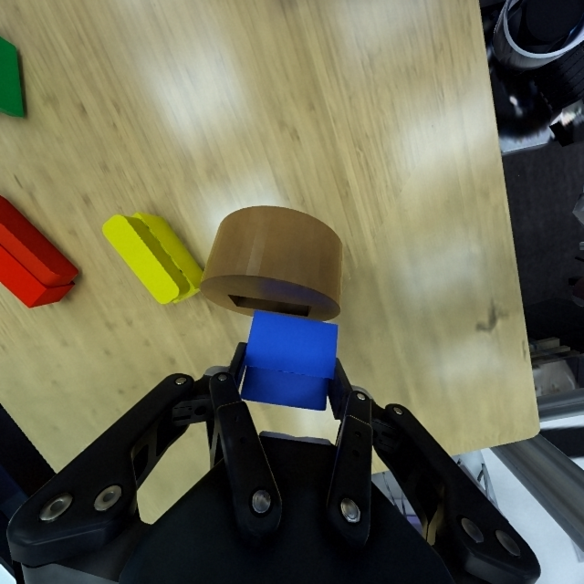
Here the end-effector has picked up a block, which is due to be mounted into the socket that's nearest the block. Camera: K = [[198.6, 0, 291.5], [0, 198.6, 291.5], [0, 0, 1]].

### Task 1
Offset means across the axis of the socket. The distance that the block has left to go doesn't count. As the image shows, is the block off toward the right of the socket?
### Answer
Yes
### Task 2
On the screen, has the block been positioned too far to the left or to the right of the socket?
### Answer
It has been positioned too far to the right.
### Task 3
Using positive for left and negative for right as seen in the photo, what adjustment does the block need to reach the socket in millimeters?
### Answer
+21 mm
